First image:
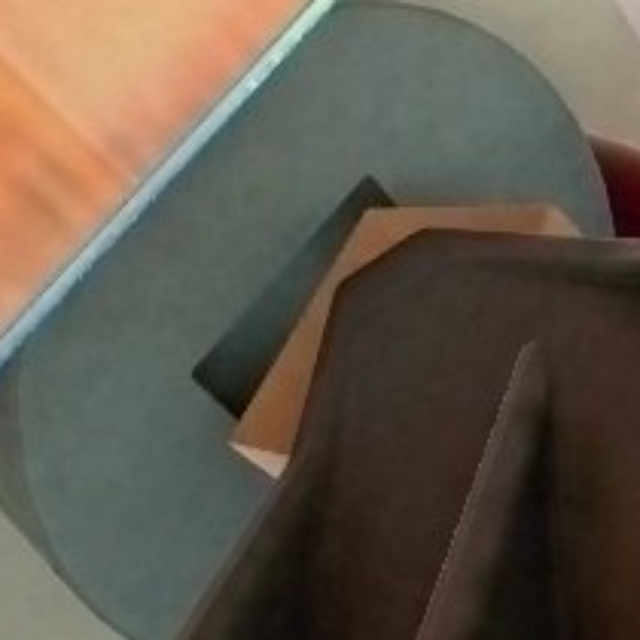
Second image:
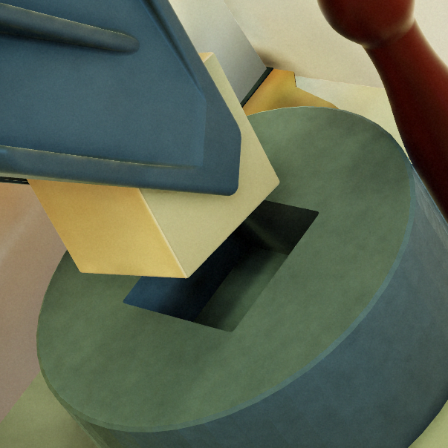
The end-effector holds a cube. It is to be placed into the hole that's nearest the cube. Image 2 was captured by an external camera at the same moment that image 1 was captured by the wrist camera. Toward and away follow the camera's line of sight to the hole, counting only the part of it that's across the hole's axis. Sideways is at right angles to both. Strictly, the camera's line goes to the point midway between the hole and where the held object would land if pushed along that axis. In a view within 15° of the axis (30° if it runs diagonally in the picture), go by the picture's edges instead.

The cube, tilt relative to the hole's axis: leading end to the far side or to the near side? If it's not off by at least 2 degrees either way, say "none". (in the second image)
near side
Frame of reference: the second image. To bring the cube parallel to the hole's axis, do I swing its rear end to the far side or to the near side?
near side
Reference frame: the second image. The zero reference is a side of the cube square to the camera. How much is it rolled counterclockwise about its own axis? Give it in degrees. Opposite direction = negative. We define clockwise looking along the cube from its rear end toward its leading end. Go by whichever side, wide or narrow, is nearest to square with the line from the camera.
36
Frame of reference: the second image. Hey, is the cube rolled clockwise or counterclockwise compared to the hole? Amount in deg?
counterclockwise, 5 degrees
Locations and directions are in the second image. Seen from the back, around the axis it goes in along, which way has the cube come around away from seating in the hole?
Counterclockwise
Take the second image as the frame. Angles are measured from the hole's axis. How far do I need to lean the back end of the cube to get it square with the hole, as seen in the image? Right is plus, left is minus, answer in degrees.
-7°
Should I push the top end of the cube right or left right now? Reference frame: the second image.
Left
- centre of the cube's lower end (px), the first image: (392, 396)
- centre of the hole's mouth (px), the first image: (358, 353)
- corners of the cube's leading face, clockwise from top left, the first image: (366, 206), (533, 356), (417, 580), (224, 442)
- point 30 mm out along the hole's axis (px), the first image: (518, 440)
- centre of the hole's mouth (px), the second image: (220, 257)
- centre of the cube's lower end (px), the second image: (180, 228)
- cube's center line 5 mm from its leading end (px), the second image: (168, 206)
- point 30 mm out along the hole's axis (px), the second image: (143, 150)
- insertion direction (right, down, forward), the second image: [0.41, 0.67, 0.62]
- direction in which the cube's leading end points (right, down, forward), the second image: [0.38, 0.81, 0.45]
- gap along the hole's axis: 11.3 mm
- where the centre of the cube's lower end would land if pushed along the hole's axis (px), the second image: (208, 267)
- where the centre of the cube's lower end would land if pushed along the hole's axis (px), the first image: (338, 365)
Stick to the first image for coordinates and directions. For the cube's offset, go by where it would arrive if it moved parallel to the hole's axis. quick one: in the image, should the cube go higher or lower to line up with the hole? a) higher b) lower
a
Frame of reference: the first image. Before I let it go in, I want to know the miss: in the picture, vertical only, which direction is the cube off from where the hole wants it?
Down
